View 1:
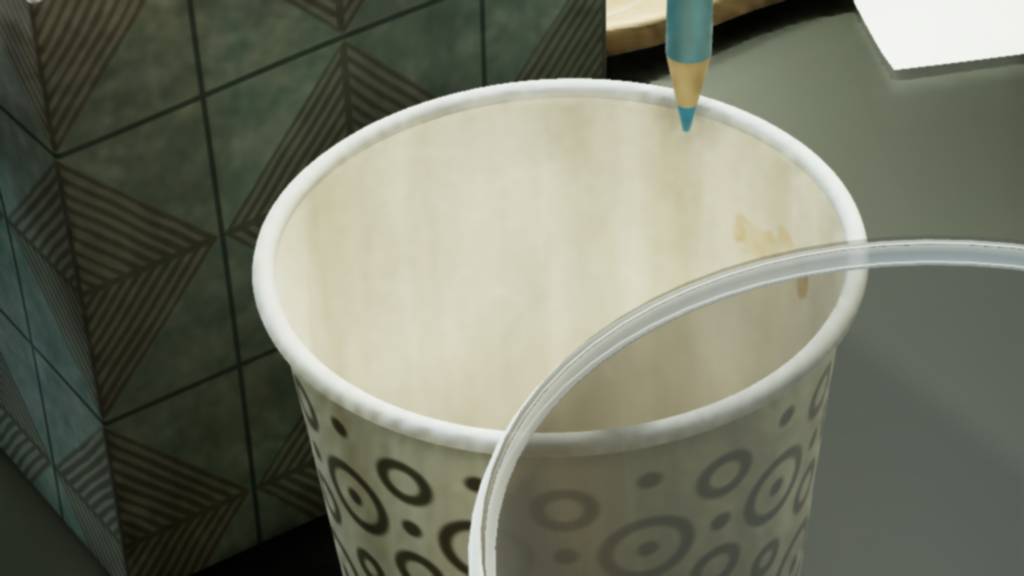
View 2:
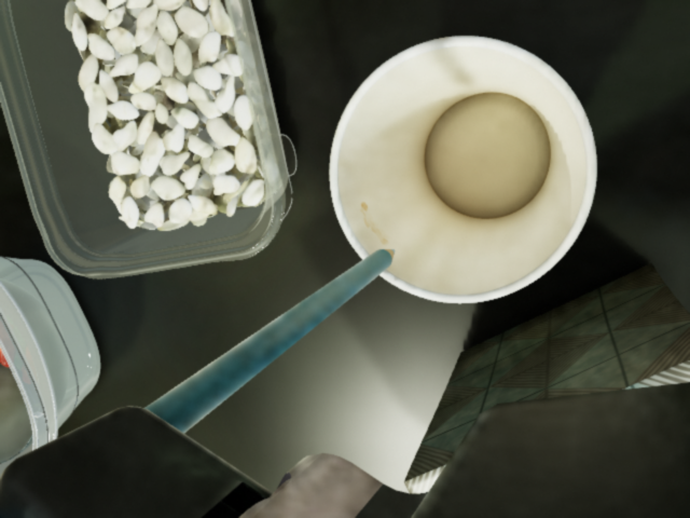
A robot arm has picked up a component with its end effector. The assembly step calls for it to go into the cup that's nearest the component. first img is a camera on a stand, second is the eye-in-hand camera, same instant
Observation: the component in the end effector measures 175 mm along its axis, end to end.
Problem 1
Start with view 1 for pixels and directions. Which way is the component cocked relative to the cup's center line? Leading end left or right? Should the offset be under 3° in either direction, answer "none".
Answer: none

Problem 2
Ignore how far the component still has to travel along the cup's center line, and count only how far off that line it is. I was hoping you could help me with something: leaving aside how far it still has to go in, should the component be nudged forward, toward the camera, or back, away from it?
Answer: forward

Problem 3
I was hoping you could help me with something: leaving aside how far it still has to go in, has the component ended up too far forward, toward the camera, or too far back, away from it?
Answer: back

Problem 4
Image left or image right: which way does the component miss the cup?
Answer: Image right

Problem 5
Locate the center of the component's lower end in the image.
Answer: (686, 131)

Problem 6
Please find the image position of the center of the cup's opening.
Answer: (559, 244)

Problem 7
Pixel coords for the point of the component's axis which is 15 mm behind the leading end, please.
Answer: (688, 47)

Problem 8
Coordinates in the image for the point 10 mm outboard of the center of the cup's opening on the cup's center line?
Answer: (557, 188)

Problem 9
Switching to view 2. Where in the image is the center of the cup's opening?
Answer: (453, 176)

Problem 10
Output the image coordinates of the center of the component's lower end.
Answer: (393, 250)

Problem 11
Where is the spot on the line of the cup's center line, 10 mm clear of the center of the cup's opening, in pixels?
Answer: (448, 178)

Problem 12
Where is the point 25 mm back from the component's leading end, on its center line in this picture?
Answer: (372, 266)

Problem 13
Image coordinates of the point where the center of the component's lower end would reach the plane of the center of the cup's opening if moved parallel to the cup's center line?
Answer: (394, 250)

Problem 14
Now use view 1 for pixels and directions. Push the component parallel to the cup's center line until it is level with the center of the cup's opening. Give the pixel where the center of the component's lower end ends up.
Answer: (686, 135)

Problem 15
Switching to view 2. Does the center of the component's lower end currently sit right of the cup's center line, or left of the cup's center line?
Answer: Left

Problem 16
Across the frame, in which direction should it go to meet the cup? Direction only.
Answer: right

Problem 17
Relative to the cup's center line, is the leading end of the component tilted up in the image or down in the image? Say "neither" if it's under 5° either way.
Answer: neither

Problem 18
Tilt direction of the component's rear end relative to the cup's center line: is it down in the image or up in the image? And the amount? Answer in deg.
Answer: 0°
